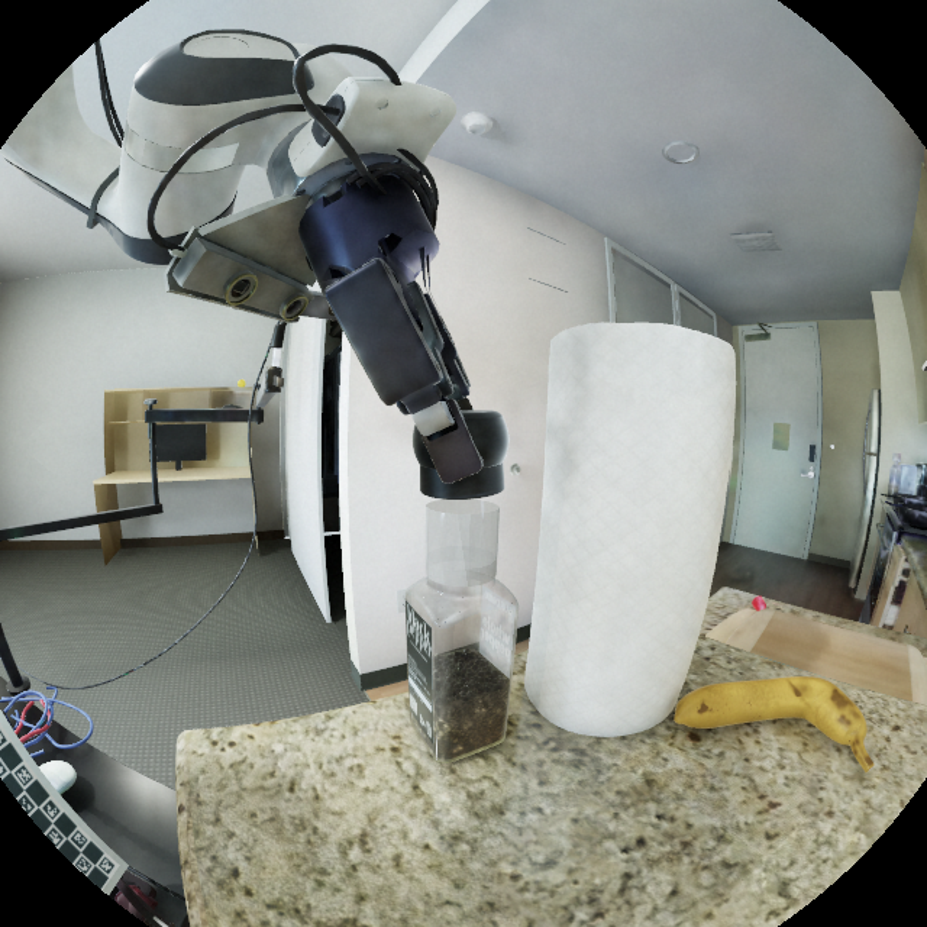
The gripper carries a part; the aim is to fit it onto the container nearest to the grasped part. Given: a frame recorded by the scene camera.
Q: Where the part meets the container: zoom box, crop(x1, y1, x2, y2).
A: crop(380, 440, 530, 590)
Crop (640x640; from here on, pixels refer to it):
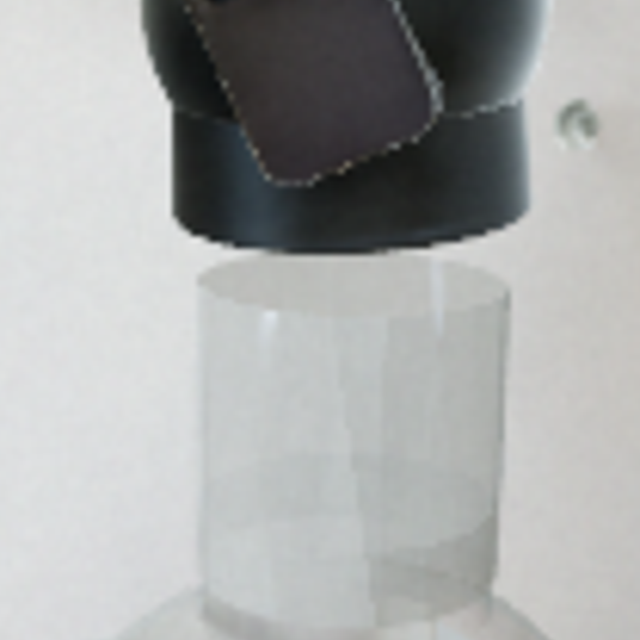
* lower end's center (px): (352, 208)
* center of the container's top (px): (353, 280)
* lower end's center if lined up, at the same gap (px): (354, 207)
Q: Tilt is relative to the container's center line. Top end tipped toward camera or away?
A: toward
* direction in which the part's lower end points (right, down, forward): [0.04, 0.98, 0.17]
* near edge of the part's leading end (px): (352, 256)
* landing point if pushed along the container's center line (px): (350, 281)
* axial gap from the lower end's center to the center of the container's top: 9.8 mm
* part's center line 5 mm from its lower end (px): (351, 170)
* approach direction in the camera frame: [-0.03, 0.99, 0.10]
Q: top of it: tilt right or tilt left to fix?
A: right
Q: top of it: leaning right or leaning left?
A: left
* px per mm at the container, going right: 7.5
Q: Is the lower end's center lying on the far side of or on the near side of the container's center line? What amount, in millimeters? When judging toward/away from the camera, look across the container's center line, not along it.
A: Can't tell exactly from this view: probably between 15.0 mm to the near side and 2.0 mm to the far side. I'd look again from closer, or from another side.
